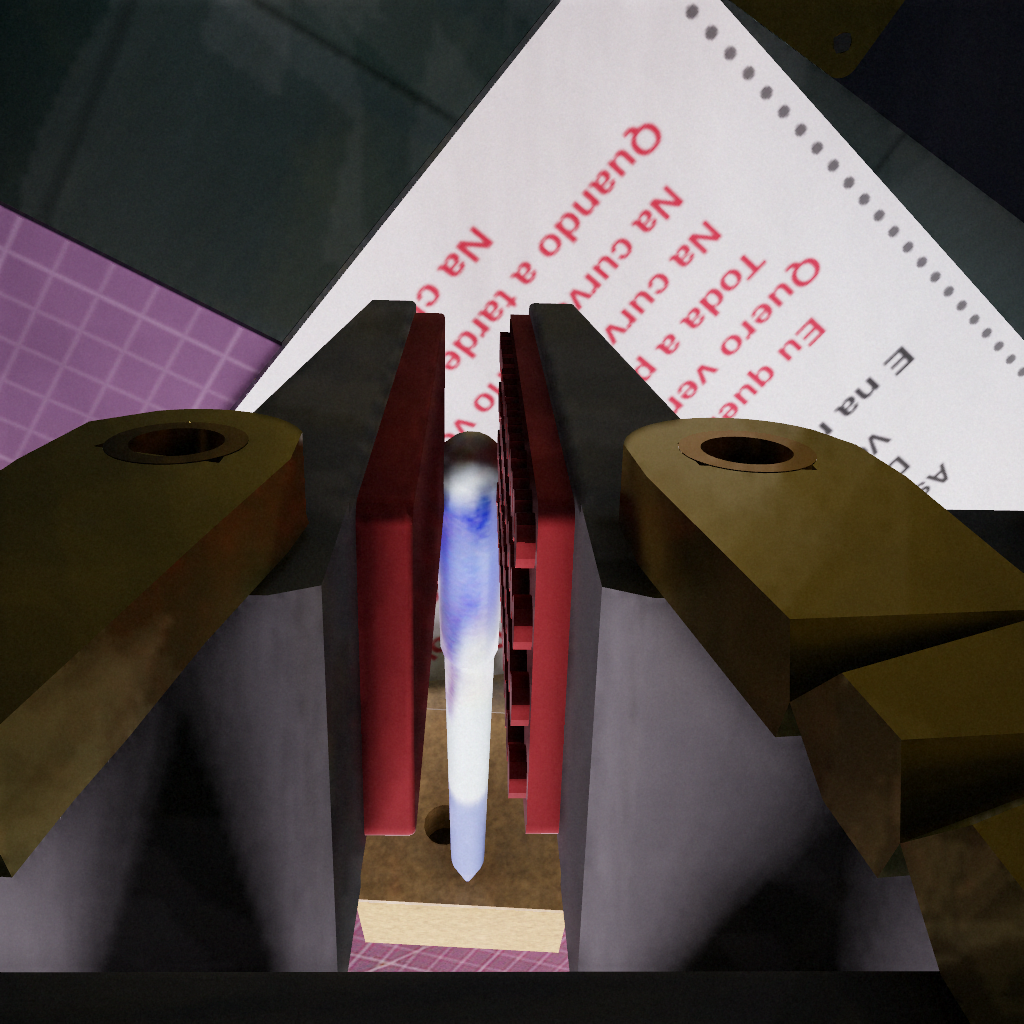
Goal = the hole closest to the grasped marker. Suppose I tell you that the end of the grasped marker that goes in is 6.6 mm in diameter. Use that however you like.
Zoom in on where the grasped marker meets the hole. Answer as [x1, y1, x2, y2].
[370, 760, 610, 1000]
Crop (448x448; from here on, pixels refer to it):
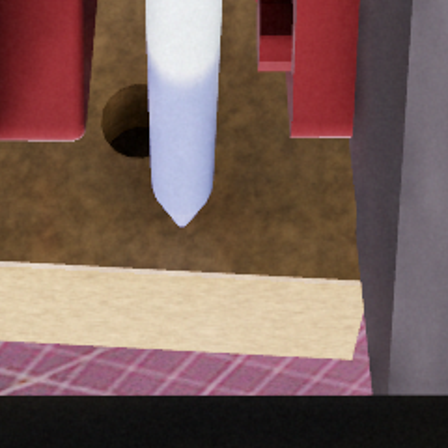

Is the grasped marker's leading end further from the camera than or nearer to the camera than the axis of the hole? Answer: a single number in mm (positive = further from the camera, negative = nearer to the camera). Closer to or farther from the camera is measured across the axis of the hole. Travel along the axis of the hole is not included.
-13.4

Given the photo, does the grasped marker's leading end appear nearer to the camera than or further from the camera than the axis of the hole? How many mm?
nearer, 13.4 mm

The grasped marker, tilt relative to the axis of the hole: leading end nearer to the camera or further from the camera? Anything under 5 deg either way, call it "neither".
neither

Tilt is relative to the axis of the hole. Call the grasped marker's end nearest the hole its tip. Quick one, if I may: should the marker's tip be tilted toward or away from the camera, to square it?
Toward
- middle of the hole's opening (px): (139, 120)
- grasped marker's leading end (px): (182, 219)
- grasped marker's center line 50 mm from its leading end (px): (183, 69)
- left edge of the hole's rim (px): (100, 121)
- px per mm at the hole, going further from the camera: 7.8
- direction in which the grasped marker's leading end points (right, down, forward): [-0.04, 0.58, 0.81]
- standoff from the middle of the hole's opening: 2.6 mm
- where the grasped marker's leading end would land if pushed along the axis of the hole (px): (182, 227)
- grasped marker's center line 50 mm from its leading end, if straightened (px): (183, 43)
